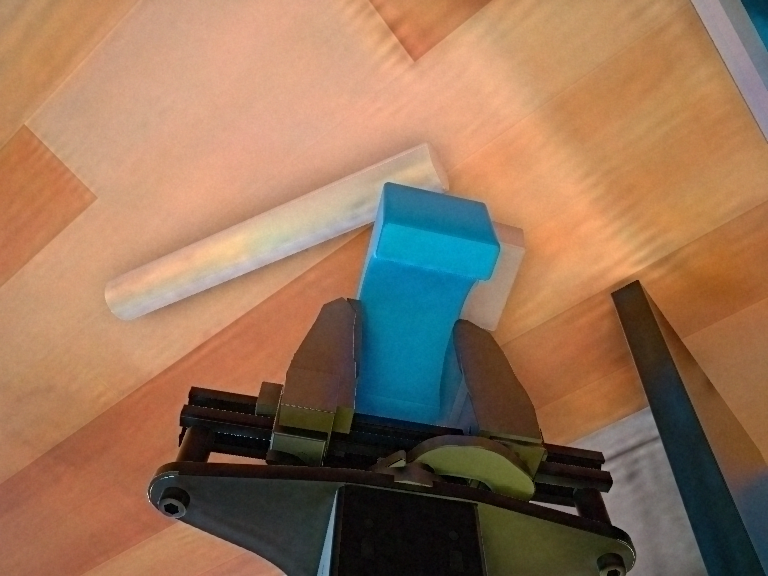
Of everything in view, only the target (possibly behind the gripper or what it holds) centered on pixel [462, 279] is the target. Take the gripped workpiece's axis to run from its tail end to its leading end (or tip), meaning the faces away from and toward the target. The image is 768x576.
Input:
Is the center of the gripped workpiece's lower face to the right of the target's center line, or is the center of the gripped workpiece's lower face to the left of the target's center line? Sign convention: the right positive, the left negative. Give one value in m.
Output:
-0.0152
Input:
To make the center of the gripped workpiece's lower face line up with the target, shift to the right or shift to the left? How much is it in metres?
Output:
right, 0.0152 m
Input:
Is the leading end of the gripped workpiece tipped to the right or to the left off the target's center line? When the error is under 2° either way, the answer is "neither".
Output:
left
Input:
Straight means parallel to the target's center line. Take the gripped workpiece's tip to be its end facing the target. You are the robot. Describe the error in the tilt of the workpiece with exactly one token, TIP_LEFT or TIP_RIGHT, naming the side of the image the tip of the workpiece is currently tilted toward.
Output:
TIP_LEFT
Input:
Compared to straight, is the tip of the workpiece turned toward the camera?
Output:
No
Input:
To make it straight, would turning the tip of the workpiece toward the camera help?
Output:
Yes
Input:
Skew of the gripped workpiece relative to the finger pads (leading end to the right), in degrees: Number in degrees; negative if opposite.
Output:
0.0
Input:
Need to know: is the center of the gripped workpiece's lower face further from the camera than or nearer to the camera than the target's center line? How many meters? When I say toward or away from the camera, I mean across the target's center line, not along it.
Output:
further, 0.0024 m
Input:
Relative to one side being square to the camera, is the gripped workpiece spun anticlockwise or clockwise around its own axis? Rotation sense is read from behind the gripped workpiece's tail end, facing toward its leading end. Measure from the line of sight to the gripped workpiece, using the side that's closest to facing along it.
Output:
clockwise
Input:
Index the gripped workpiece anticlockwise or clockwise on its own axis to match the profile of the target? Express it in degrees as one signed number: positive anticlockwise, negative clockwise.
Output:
0.8
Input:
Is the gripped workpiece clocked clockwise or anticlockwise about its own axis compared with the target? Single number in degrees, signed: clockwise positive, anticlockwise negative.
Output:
0.8
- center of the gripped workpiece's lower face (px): (409, 285)
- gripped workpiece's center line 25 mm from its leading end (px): (412, 330)
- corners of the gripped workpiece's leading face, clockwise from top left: (384, 179), (486, 201), (431, 375), (342, 358)
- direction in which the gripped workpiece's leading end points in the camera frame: [0.01, -0.48, 0.88]
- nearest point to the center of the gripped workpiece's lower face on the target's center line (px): (462, 284)
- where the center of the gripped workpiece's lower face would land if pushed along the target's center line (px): (410, 279)
